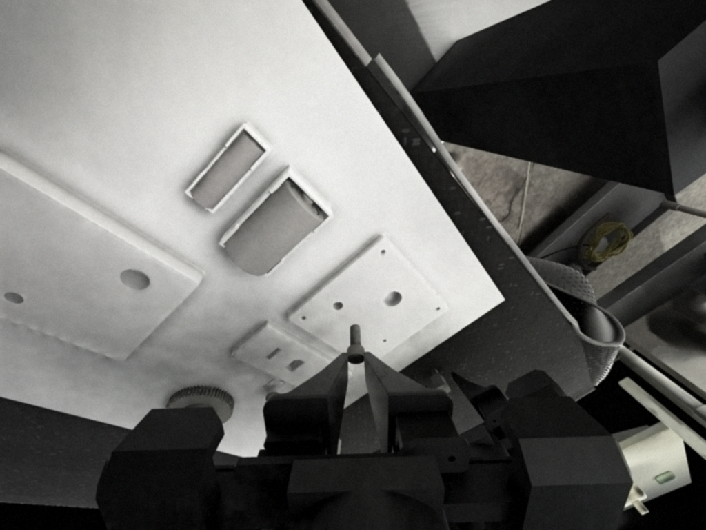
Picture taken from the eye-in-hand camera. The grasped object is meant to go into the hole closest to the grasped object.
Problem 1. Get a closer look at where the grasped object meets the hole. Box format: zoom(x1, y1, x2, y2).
zoom(300, 290, 400, 390)
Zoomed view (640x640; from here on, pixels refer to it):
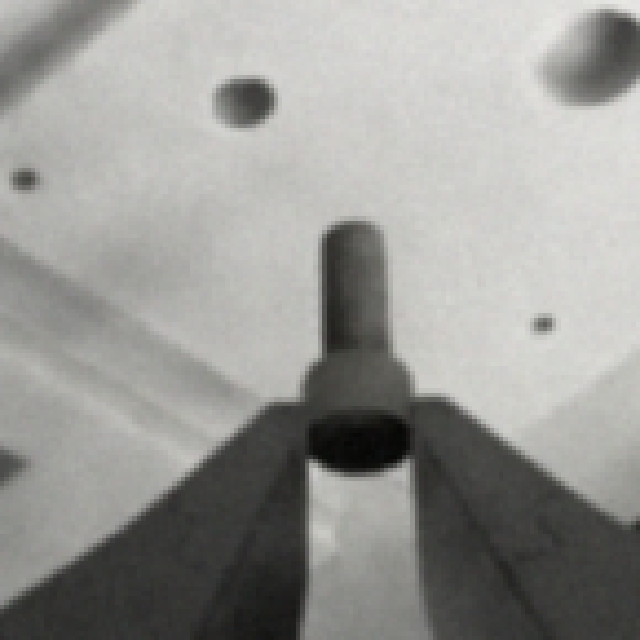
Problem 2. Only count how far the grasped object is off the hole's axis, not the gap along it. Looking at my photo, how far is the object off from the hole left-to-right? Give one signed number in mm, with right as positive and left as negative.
+10 mm
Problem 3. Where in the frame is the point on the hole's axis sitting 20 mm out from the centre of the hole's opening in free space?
(262, 206)
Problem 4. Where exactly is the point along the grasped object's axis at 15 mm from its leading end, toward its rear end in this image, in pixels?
(356, 342)
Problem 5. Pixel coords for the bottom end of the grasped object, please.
(352, 242)
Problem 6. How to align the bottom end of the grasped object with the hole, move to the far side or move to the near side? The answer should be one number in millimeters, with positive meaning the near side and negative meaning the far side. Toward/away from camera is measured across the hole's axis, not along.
2
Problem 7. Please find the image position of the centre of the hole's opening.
(242, 103)
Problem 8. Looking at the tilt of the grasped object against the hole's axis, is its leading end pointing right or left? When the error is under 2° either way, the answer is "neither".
right
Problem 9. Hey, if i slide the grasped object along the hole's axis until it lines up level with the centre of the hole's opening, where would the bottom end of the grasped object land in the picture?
(317, 98)
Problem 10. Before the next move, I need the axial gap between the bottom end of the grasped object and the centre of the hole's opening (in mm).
27
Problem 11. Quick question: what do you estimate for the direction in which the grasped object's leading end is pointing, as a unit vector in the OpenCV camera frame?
[-0.02, -0.58, 0.81]
